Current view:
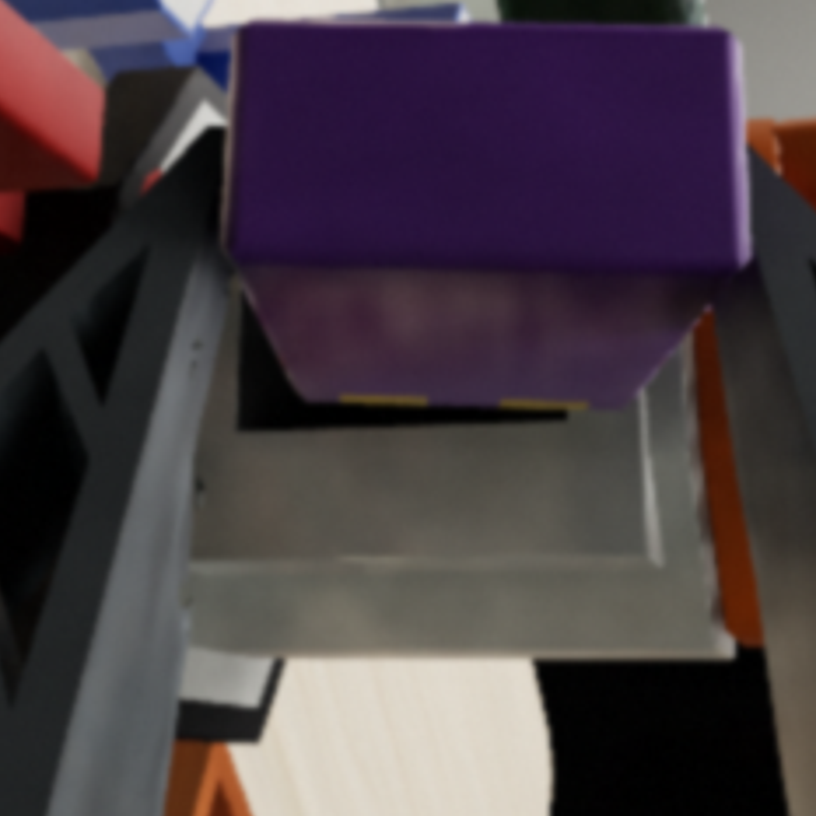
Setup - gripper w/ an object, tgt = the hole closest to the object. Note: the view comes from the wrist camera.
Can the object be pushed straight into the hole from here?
No. Swing the object's back end 13° left and 3° up in the image, pivoting on its leading end. Shift the object 6.1 mm left. Then slide it straight in.

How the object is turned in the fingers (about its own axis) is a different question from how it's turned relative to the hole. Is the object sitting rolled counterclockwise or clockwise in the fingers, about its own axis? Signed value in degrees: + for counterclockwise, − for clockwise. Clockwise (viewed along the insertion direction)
0
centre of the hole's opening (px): (397, 337)
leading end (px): (463, 322)
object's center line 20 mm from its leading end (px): (470, 266)
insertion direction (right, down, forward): [0.28, 0.38, 0.88]
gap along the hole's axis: 4.8 mm
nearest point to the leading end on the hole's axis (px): (381, 323)
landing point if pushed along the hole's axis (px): (477, 337)
